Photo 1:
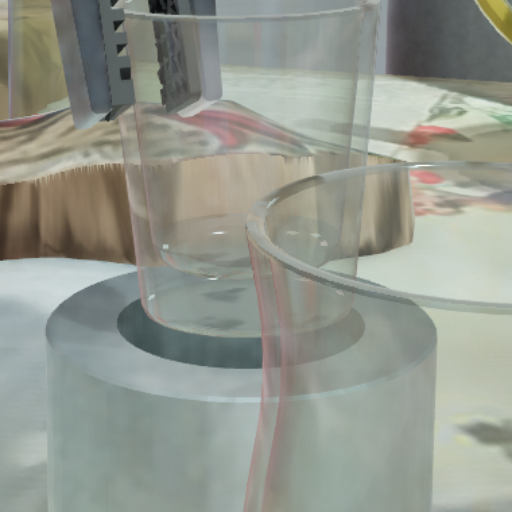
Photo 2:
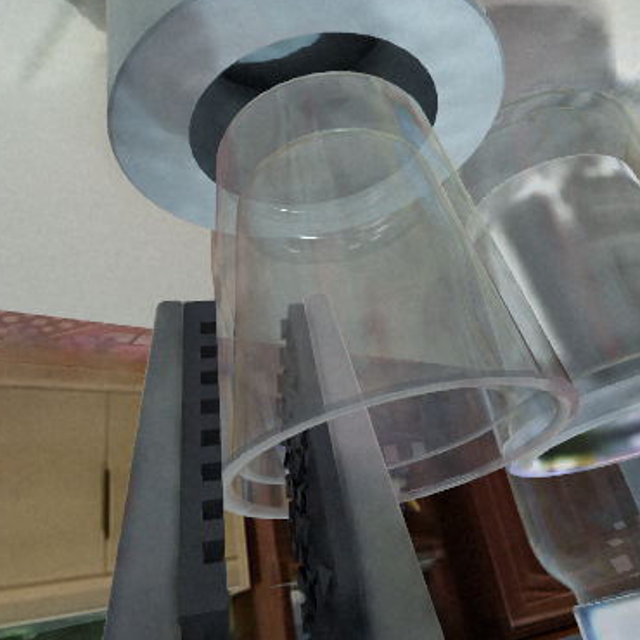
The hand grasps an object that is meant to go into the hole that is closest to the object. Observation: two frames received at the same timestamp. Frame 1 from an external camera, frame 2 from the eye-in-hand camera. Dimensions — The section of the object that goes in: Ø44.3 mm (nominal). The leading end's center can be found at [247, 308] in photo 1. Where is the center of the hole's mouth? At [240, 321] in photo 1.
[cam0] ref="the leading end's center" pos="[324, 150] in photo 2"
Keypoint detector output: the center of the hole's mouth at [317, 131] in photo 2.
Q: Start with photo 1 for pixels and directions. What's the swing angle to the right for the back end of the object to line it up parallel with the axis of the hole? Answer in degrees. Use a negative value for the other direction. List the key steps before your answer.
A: Leading end at [247, 308]
50 mm back along its center line: [242, 33]
If it were straight, that would be at [250, 35]
The difference has a component of 7.4 px to the left
At about 5.7 px/mm, that's 7.4 / 5.7 = 1.3 mm
Its back end leans asin(1.3 / 50) = 1° that way, so its leading end points to the right
Answer: +1
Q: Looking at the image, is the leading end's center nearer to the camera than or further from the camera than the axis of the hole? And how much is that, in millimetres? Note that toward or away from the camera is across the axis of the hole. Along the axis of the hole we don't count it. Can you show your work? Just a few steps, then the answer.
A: Photo 1: leading end at [247, 308], hole at [240, 321]
Photo 2: leading end at [324, 150], hole at [317, 131]
Let g be the gap along the axis, d the offset away from photo 1's camera, and s the offset to the right in photo 1
s ≈ 1.2 mm
In photo 1 it looks 2.4 mm out along the axis: 0.94 g + 0.35 d = 2.4
In photo 2 it looks 3.6 mm out along the axis: 0.76 g - 0.55 d + 0.34 s = 3.6
Solving: g = 3.1 mm, d = -1.5 mm
Answer: nearer, 1.5 mm
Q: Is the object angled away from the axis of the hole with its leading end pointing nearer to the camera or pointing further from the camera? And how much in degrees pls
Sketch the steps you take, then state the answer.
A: If it were straight, the object would be seen about 70° from end-on
It's seen about 73° from end-on
Its back end leans 73 - 70 = 3° further from the camera, so its leading end points nearer to the camera
Answer: nearer, 3°
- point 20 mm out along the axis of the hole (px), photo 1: [241, 215]
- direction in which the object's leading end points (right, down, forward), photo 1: [0.02, 0.99, 0.15]
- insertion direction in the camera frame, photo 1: [0.00, 0.98, 0.20]
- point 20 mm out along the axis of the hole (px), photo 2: [339, 222]
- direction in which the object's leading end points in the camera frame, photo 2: [-0.22, -0.78, 0.59]
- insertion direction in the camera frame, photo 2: [-0.22, -0.81, 0.54]
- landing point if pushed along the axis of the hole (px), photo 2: [320, 137]
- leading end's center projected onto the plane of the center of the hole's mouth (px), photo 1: [247, 324]
